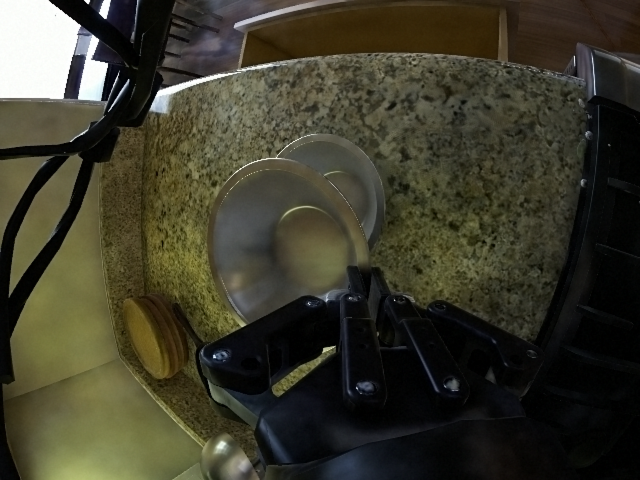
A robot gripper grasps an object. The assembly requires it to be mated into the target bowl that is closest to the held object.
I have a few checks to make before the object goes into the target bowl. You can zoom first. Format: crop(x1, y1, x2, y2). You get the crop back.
crop(160, 90, 470, 400)
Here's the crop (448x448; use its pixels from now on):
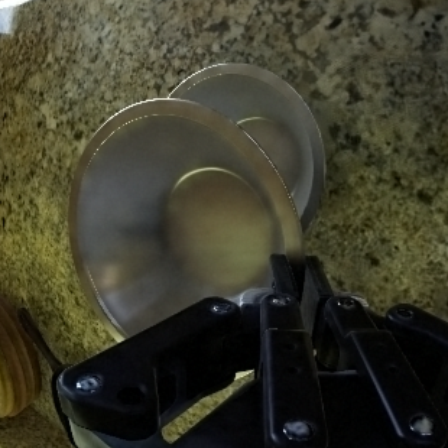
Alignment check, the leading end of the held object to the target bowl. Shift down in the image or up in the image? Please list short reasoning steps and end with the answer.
Leading end at [216, 230], target bowl at [224, 166]
Gap along the axis ≈ 46.5 mm
Pushed straight in, it lands at [254, 218]
Its miss has a component of 56.8 px down in the image
Scale that way ≈ 1.51 px/mm
Offset = 56.8 / 1.51 = 37.6 mm
Answer: up
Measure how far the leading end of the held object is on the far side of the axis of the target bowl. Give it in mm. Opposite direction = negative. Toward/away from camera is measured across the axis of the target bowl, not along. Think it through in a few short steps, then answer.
Leading end at [216, 230], target bowl at [224, 166]
Gap along the axis ≈ 46.5 mm
Pushed straight in, it lands at [254, 218]
Its miss has a component of 20.2 px towards the camera
Scale that way ≈ 1.3 px/mm
Offset = 20.2 / 1.3 = 15.5 mm
Answer: -15.5
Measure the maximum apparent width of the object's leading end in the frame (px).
133 px
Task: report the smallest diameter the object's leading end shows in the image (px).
109 px
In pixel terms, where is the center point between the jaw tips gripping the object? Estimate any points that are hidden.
[291, 275]
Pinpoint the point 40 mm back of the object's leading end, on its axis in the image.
[172, 247]
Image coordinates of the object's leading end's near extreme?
[276, 222]
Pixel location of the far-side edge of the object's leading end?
[166, 237]
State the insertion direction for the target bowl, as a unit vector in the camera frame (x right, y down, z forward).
[0.51, -0.15, 0.85]
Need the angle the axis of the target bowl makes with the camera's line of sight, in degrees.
32°
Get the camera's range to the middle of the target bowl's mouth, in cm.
28.2 cm
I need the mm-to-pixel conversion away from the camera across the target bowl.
1.3
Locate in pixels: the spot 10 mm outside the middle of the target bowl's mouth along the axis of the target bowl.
[216, 167]
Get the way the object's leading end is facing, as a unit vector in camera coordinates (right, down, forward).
[0.50, -0.17, 0.85]
